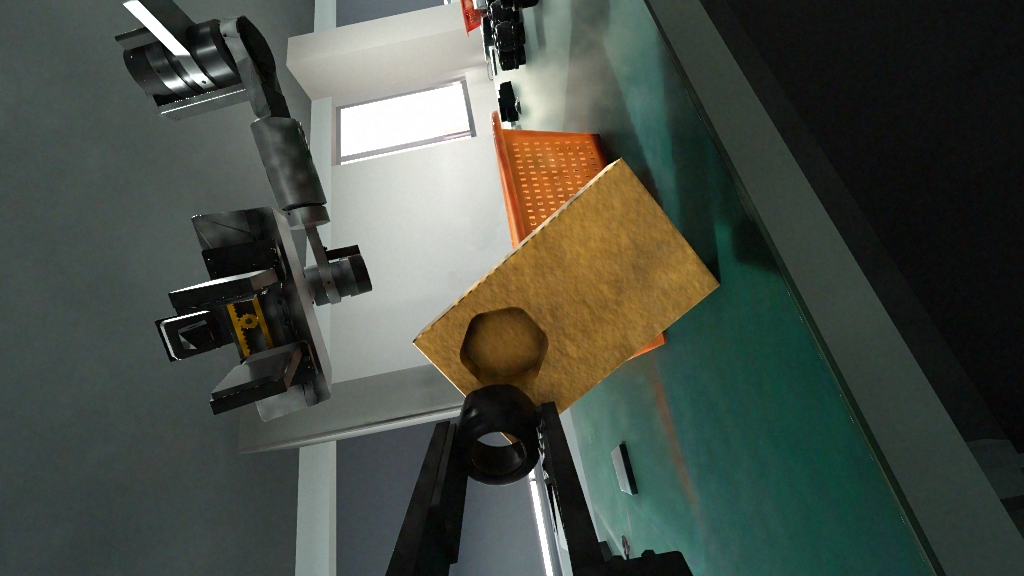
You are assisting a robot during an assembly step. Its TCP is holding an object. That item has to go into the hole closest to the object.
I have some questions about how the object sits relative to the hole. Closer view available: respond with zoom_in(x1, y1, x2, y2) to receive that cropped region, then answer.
zoom_in(370, 226, 720, 576)
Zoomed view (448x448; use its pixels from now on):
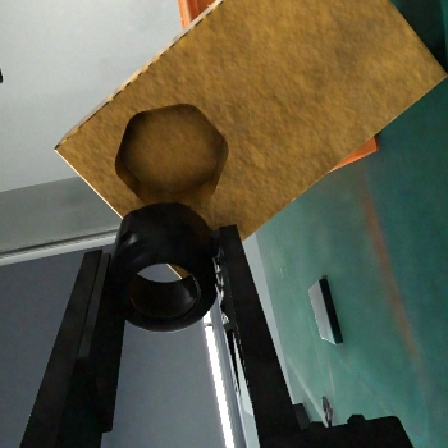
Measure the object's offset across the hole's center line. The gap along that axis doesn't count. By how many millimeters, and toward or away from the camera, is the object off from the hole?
31.7 mm away from the camera.
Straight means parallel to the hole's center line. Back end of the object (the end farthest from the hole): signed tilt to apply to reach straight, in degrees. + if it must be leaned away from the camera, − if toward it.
-5°
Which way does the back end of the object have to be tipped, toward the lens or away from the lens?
Toward the lens
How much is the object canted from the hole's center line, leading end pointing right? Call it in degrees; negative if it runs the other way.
0
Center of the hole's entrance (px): (171, 158)
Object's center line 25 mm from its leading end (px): (163, 291)
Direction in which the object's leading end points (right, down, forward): [-0.02, -0.27, 0.96]
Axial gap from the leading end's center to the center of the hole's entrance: 1.06 cm
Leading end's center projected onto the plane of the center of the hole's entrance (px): (165, 231)
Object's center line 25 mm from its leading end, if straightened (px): (163, 285)
